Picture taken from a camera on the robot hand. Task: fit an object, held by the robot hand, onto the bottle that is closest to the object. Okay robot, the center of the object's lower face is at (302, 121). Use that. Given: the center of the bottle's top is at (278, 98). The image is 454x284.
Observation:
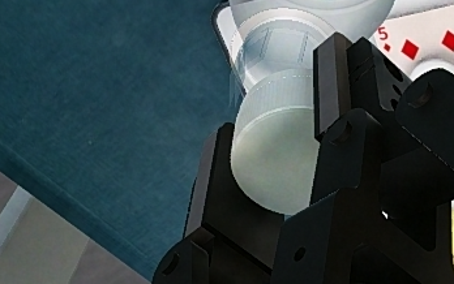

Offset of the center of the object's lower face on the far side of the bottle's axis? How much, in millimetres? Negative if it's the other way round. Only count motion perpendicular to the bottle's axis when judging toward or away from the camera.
1.7

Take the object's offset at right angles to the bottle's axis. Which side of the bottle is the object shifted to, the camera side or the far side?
The far side, 1.7 mm.

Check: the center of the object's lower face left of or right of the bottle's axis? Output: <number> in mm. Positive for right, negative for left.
6.9

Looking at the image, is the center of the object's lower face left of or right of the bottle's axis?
right

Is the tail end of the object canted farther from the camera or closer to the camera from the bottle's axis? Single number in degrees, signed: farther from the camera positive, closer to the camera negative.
-3

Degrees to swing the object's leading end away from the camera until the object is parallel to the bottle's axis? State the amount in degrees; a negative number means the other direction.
-3

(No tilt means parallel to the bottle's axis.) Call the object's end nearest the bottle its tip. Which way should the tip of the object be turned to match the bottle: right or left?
Right

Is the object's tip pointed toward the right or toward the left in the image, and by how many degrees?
Toward the left, 6°
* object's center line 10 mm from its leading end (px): (301, 147)
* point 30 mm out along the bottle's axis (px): (256, 181)
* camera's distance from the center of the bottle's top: 19.6 cm
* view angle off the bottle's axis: 37°
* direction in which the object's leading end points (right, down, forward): [-0.01, -0.51, 0.86]
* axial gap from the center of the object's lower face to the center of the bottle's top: 4.3 mm
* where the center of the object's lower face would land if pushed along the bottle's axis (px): (304, 110)
